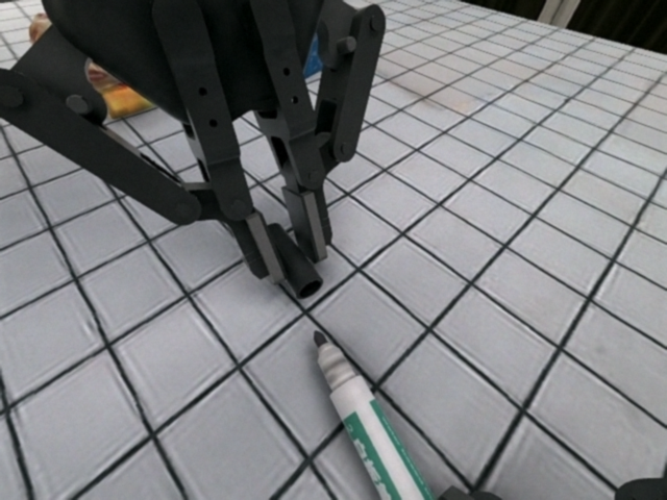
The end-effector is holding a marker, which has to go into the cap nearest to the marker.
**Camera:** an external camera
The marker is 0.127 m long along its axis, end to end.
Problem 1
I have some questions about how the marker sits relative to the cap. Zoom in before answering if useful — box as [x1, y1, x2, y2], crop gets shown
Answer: [200, 240, 370, 410]
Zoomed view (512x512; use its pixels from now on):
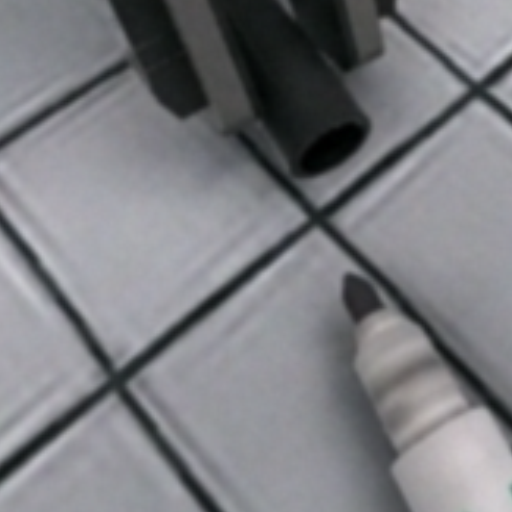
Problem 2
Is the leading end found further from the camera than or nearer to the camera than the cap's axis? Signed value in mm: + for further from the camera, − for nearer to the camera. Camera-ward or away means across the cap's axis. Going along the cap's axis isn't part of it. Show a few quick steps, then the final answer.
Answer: Leading end at (347, 273), cap at (332, 147)
Gap along the axis ≈ 19.9 mm
Pushed straight in, it lands at (281, 172)
Its miss has a component of 7.7 px nearer to the camera
Scale that way ≈ 2.73 px/mm
Offset = 7.7 / 2.73 = 2.8 mm
=> -2.8
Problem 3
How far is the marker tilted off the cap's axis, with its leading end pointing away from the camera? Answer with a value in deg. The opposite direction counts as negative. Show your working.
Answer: If it were straight, the marker would be seen about 71° from end-on
It's seen about 71° from end-on
Its back end leans 71 - 71 = 0°
=> 0
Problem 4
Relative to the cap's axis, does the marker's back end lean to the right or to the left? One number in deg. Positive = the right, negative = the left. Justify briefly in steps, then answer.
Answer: Leading end at (347, 273)
30 mm back along its center line: (454, 466)
If it were straight, that would be at (466, 458)
The difference has a component of 14.1 px to the left
At about 7.8 px/mm, that's 14.1 / 7.8 = 1.8 mm
Its back end leans asin(1.8 / 30) = 3° that way, so its leading end points to the right
=> -3
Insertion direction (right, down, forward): [-0.55, -0.68, 0.49]
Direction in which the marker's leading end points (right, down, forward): [-0.50, -0.71, 0.50]
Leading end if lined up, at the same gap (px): (399, 244)
